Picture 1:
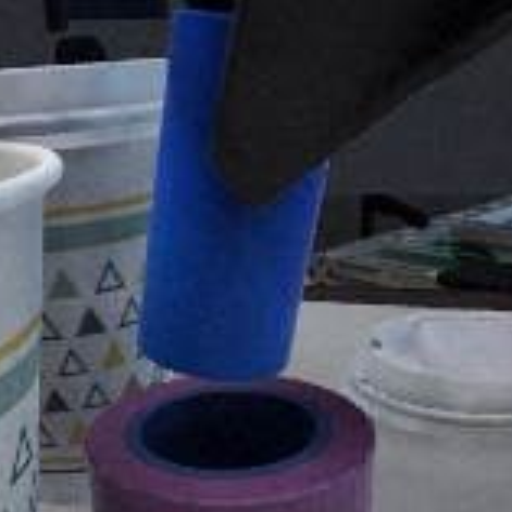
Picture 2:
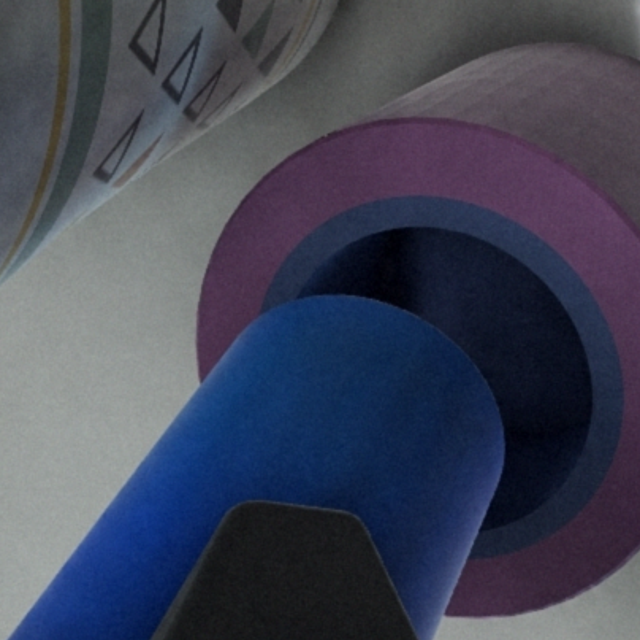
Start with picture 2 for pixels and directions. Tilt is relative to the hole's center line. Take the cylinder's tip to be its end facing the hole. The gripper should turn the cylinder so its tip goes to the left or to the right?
So the tip goes to the right.

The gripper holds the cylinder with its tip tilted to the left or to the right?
The tip is tilted to the left.

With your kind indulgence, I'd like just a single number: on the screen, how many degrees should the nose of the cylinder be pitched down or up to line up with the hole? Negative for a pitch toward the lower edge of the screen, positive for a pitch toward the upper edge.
-10.1°

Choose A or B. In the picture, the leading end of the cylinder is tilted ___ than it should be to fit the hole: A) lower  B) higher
B

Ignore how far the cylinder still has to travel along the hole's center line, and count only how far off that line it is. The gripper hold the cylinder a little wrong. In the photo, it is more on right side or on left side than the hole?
Left side

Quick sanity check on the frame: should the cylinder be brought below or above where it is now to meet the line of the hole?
Below

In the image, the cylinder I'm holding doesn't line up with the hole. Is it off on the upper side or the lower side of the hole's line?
upper
